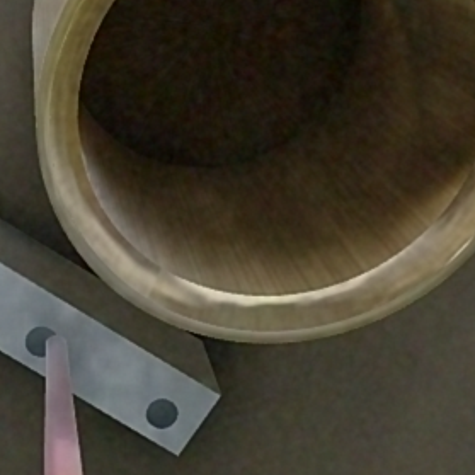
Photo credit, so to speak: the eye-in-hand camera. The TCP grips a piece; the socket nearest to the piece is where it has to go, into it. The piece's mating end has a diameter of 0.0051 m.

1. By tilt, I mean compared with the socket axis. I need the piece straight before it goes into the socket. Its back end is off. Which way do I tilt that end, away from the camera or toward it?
Away from the camera.
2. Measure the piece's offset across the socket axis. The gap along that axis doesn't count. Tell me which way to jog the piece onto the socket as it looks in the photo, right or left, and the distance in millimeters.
Left, 3.4 millimeters
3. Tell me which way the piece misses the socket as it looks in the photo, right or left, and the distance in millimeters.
Right, 3.4 millimeters
